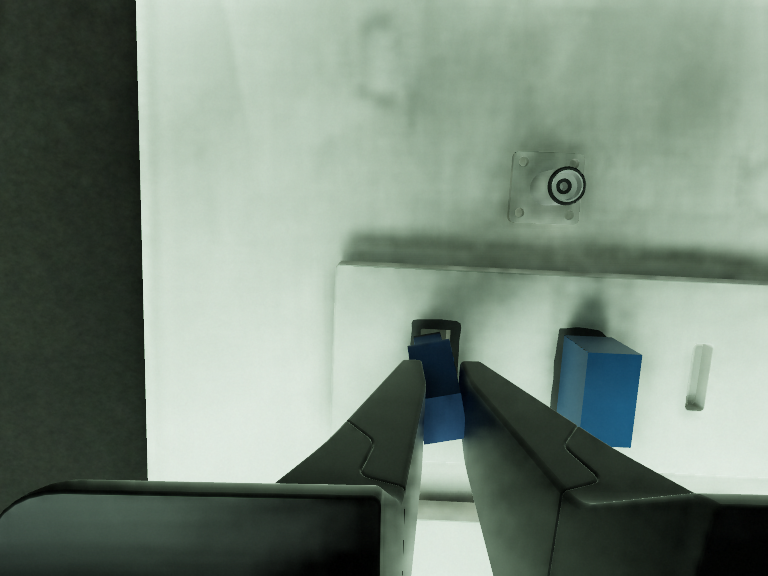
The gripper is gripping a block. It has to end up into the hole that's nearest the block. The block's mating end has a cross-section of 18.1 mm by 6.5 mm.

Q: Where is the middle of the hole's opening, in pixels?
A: [433, 367]
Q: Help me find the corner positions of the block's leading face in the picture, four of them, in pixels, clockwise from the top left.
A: [413, 336], [439, 331], [451, 400], [425, 404]
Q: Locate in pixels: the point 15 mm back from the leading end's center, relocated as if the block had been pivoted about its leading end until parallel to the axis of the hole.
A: [438, 390]
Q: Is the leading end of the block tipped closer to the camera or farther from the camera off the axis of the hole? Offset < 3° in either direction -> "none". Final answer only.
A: Closer
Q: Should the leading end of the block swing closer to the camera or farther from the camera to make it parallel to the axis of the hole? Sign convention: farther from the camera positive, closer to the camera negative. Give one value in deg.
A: 4
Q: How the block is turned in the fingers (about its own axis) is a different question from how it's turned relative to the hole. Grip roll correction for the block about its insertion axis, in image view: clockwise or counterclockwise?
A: clockwise
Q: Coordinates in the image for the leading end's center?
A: [432, 368]
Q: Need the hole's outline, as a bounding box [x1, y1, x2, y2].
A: [415, 328, 451, 404]
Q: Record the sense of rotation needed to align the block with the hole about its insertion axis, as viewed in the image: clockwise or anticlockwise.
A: clockwise
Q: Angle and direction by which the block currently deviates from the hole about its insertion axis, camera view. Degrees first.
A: 14° counterclockwise
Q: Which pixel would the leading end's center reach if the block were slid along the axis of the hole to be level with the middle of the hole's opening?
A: [432, 367]
